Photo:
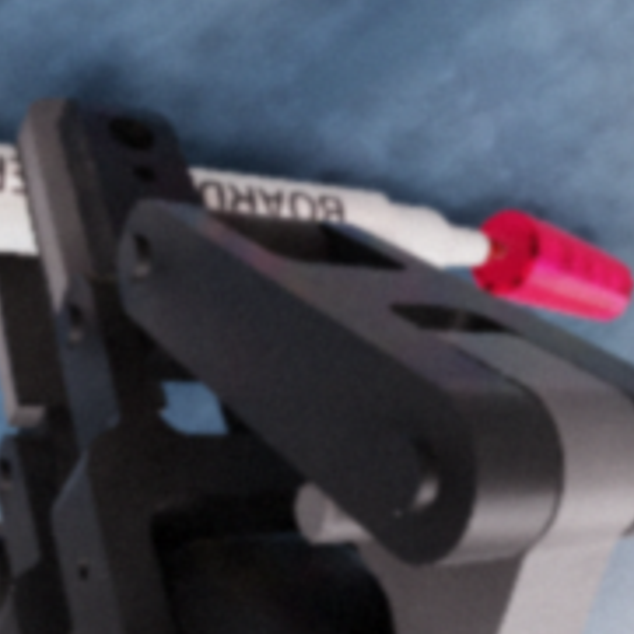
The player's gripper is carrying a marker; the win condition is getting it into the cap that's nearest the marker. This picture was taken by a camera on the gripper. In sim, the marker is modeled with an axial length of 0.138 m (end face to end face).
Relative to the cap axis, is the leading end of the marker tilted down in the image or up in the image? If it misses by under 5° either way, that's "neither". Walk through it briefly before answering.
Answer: Leading end at [505, 251]
50 mm back along its center line: [282, 227]
If it were straight, that would be at [318, 184]
The difference has a component of 53.7 px down in the image
At about 6.14 px/mm, that's 53.7 / 6.14 = 8.7 mm
Its tail end leans asin(8.7 / 50) = 10° that way, so its leading end points up in the image
Answer: Up
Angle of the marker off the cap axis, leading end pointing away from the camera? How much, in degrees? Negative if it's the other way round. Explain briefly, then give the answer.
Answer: If it were straight, the marker would be seen about 39° from end-on
It's seen about 47° from end-on
Its tail end leans 47 - 39 = 8° away from the camera, so its leading end points toward the camera
Answer: -8
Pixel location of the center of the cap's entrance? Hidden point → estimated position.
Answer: [503, 252]
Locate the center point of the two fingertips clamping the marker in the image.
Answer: [73, 208]
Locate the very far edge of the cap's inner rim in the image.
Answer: [479, 243]
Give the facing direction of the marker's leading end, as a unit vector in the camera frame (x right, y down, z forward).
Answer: [0.85, 0.09, 0.51]
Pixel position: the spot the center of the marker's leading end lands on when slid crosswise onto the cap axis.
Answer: [502, 251]
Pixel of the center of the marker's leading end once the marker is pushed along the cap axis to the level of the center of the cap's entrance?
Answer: [505, 251]
